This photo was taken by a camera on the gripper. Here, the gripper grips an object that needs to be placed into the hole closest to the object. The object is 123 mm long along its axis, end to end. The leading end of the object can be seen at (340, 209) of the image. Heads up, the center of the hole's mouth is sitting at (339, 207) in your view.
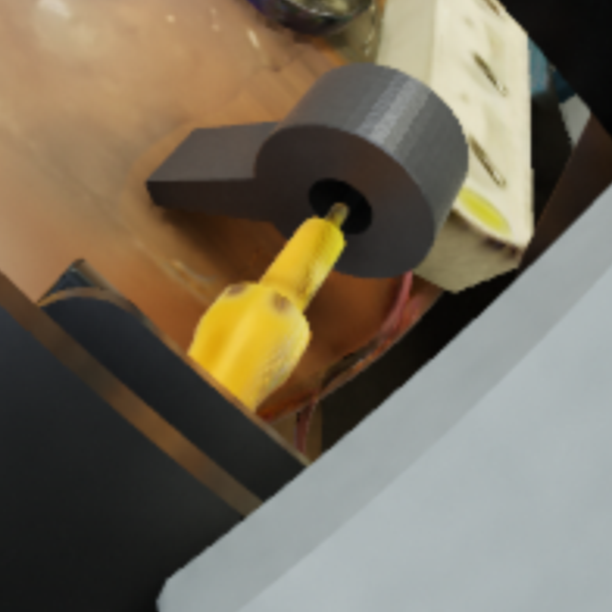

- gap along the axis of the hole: 0 mm
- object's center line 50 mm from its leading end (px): (244, 352)
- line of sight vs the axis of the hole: 49°
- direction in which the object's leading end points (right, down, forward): [0.46, -0.58, 0.67]

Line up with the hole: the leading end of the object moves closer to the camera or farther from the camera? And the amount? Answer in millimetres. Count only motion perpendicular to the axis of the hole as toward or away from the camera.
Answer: 0 mm
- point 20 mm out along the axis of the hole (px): (303, 261)

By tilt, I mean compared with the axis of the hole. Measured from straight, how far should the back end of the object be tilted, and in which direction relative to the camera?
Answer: 4°, away from the camera

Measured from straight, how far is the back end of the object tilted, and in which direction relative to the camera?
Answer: 4°, toward the camera
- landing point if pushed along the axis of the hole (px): (341, 208)
